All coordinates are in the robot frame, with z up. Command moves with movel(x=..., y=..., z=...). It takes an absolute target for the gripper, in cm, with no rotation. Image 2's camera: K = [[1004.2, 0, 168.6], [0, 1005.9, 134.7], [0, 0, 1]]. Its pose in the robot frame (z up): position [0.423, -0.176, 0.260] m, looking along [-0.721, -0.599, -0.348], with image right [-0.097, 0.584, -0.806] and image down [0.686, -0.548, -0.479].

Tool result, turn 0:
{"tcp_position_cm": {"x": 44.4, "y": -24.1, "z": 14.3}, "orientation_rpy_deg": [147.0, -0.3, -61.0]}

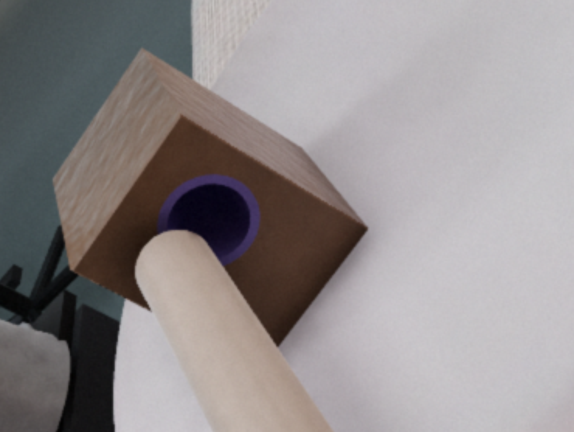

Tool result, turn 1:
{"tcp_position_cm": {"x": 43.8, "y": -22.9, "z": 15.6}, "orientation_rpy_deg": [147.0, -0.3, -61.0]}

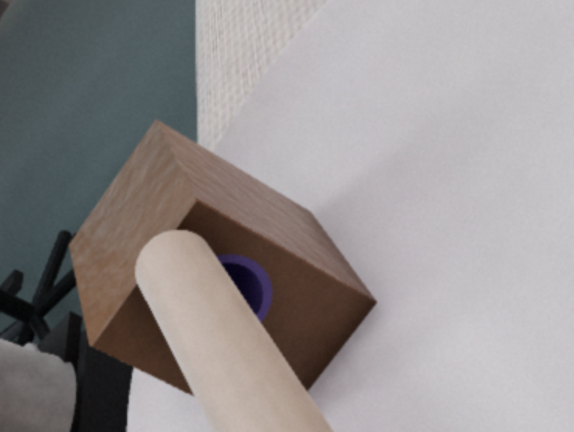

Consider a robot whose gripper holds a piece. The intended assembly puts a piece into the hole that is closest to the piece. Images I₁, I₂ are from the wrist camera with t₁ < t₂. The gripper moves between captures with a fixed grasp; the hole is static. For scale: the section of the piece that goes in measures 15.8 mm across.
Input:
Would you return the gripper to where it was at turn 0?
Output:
movel(x=44.4, y=-24.1, z=14.3)

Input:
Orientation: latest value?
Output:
[147.0, -0.3, -61.0]
